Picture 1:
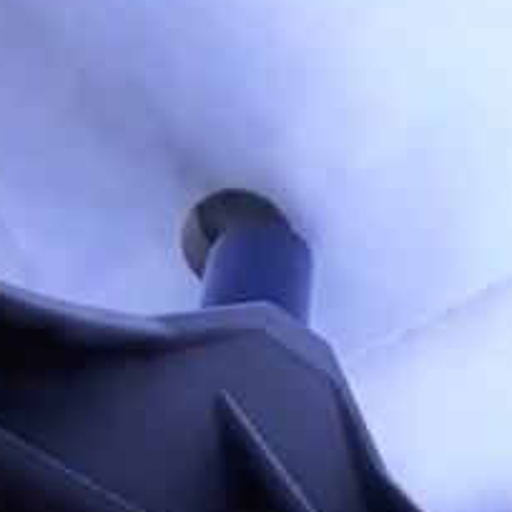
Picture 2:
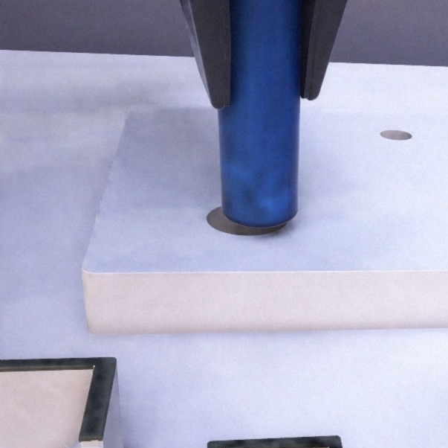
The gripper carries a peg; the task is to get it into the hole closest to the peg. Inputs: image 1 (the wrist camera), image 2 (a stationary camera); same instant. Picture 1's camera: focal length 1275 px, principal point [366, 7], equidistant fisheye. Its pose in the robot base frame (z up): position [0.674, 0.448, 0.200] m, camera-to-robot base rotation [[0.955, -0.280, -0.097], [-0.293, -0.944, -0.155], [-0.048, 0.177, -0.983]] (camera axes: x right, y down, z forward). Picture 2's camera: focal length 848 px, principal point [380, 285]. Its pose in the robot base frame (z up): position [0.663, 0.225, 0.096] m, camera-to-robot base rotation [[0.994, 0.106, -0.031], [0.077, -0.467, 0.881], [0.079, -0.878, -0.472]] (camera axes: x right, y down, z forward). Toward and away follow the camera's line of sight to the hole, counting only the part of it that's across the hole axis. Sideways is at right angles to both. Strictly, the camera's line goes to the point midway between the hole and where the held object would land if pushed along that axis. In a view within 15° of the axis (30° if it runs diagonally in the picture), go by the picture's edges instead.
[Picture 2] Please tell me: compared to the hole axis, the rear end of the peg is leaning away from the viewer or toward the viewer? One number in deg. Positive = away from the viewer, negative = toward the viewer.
-8

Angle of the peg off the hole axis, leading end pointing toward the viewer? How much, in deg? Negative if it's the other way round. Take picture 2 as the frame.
-8

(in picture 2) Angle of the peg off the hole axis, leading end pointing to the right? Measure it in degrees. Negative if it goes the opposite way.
1

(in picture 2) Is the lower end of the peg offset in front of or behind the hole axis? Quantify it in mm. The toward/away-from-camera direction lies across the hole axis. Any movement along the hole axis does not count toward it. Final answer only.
In front, 3.9 mm
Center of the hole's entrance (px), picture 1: [236, 242]
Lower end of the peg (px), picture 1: [261, 266]
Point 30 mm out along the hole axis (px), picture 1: [203, 323]
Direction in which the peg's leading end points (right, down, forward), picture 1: [0.00, -0.30, 0.95]
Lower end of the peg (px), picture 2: [260, 209]
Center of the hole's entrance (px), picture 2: [247, 218]
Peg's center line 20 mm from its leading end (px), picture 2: [259, 121]
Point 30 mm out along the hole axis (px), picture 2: [247, 79]
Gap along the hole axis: 3.8 mm
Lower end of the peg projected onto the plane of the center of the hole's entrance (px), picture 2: [259, 225]
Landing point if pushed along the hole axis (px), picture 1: [264, 256]
